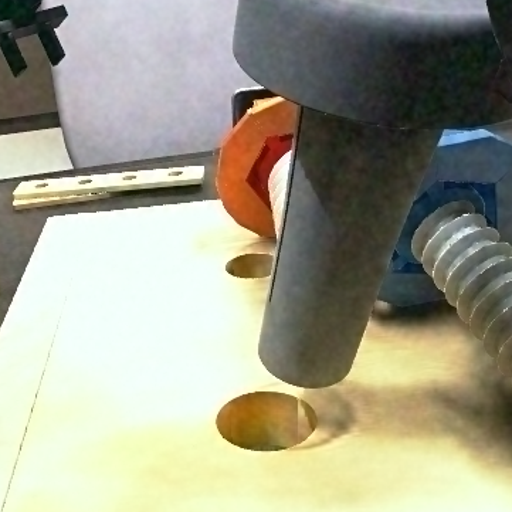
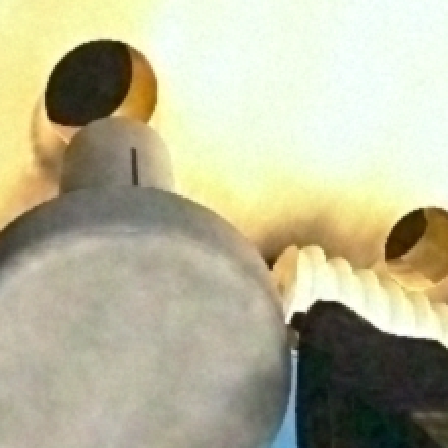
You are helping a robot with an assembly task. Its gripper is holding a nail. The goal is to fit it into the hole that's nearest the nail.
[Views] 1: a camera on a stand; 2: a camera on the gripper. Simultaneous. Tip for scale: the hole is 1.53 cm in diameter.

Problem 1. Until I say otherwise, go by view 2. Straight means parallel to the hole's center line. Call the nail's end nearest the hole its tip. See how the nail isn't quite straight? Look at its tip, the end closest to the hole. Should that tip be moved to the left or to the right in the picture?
Left
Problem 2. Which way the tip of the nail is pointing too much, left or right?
It points too much to the right.
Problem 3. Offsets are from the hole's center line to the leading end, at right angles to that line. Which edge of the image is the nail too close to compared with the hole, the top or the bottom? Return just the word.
bottom
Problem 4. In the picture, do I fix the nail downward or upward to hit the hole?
Fix it upward in the picture.
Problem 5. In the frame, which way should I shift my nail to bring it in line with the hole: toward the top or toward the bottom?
top
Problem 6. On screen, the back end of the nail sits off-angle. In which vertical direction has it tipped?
Down
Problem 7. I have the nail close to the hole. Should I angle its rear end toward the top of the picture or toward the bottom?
Top
